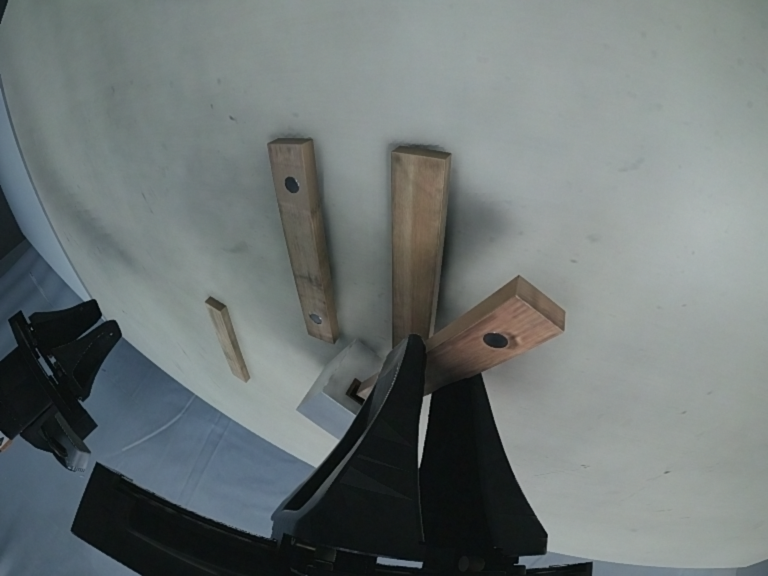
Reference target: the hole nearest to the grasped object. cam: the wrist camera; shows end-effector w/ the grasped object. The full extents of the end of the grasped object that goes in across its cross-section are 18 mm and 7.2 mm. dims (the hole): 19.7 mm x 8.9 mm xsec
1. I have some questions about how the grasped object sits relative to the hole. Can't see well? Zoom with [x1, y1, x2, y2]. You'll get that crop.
[330, 330, 430, 430]
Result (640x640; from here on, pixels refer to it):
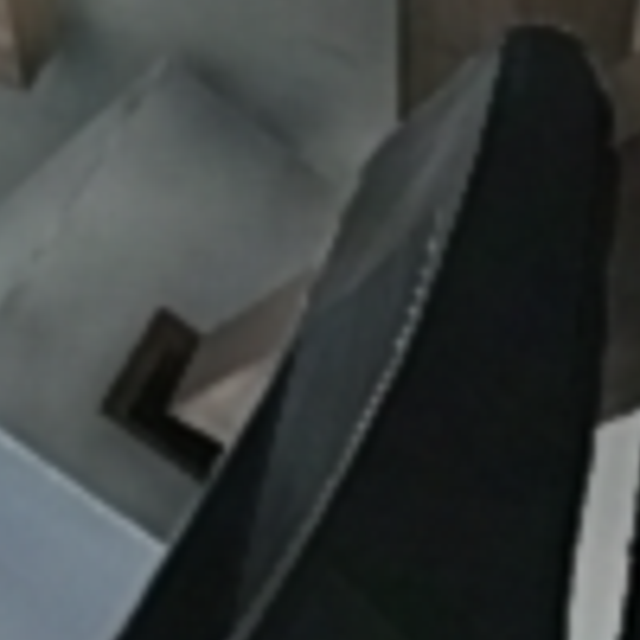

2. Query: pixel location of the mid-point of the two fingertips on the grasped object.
[632, 202]

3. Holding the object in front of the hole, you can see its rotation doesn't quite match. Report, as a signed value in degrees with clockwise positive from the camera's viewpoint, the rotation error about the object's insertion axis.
-5.0 degrees

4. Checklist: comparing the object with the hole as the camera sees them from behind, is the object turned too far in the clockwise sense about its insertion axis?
No

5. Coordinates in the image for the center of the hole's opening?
[249, 442]

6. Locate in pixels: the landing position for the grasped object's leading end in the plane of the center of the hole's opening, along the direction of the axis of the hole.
[251, 444]

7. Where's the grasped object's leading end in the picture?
[282, 428]

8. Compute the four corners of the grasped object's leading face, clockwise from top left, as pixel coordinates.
[203, 333], [395, 442], [361, 521], [165, 412]

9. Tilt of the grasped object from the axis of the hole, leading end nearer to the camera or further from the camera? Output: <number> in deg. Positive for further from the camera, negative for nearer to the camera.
5.3

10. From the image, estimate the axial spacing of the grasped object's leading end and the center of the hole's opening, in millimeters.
5.5 mm

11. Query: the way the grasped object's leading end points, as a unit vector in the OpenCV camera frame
[-0.40, 0.46, 0.79]

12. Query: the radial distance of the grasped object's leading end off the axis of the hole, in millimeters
0.2 mm
